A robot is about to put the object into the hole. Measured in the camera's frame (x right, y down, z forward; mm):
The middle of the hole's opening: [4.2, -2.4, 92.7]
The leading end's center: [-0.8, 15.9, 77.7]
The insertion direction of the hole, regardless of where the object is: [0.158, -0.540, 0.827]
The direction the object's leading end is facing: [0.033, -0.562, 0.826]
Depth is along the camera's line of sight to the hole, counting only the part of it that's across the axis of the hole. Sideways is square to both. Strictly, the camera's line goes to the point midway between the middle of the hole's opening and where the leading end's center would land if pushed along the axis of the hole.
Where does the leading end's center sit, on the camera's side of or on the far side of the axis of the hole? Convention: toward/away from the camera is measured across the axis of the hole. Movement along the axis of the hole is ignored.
far side
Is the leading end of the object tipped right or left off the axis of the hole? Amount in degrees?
7° left
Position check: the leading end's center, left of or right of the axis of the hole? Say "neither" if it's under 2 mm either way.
neither
